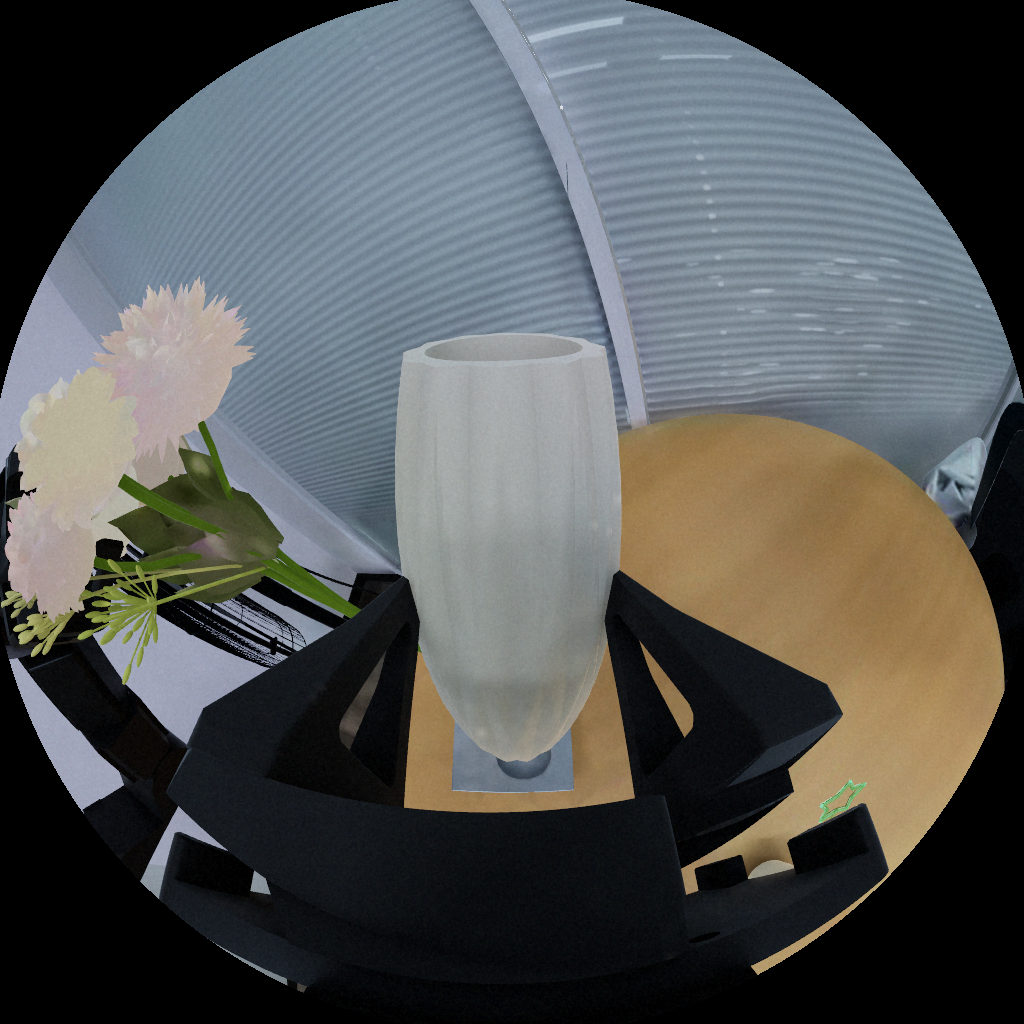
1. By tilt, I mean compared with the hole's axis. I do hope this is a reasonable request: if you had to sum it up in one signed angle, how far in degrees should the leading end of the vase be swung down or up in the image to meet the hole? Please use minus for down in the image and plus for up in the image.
+11°
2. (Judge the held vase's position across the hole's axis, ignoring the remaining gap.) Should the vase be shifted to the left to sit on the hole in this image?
No
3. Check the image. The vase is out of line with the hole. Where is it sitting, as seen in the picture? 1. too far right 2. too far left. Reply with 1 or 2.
2
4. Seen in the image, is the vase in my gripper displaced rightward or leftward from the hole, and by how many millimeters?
Leftward, 4.4 mm
